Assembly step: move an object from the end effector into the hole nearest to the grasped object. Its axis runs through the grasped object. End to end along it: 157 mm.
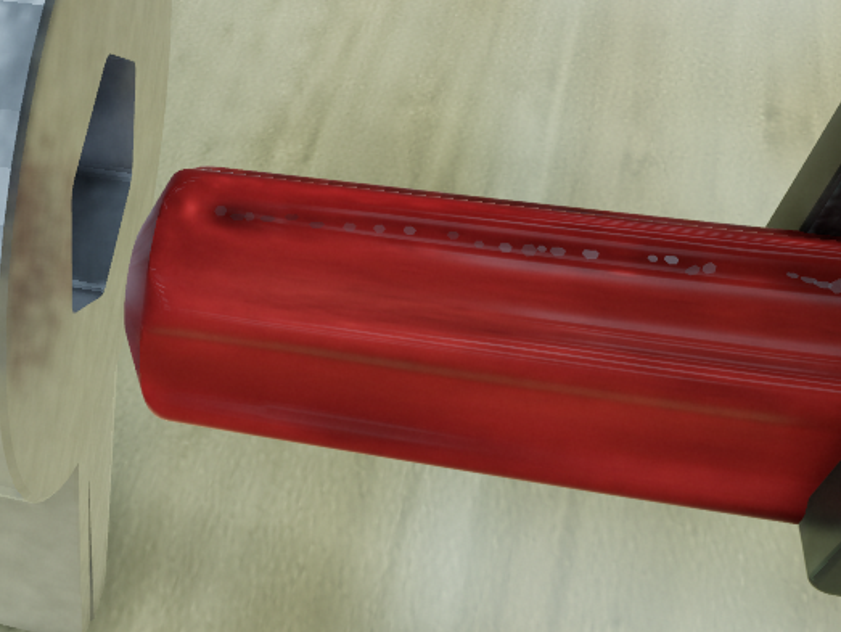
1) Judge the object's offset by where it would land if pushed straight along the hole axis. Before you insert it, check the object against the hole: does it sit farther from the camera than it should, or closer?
Closer
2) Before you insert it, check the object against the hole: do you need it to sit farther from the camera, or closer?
Farther
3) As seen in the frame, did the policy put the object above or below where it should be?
Below
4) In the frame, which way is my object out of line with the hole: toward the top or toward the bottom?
bottom
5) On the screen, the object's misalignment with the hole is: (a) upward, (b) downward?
(b) downward
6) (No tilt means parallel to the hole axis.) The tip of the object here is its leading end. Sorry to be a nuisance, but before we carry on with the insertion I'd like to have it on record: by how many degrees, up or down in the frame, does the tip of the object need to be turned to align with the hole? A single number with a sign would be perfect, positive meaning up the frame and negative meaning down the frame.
+2°
